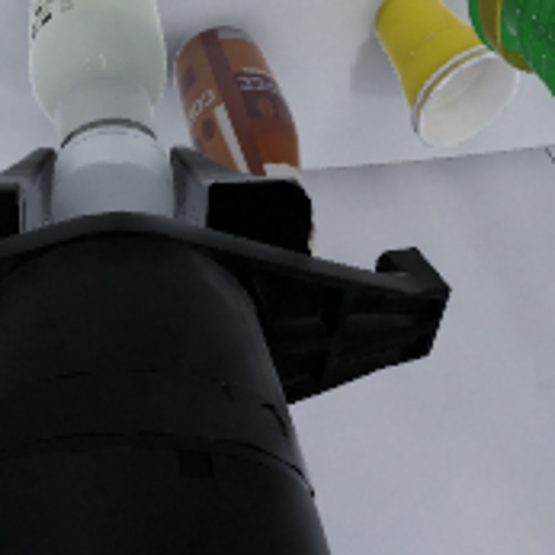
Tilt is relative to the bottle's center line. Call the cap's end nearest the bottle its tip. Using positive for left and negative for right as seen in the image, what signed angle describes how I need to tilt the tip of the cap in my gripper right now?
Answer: 4.0°

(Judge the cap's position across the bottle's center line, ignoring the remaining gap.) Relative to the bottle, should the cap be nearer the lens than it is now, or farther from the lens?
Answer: Nearer

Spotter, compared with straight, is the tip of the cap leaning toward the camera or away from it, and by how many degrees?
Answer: Away from the camera, 15.8°

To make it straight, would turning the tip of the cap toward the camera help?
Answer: Yes

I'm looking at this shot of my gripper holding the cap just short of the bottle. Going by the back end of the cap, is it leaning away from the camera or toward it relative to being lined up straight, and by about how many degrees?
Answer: Toward the camera, 15.8°
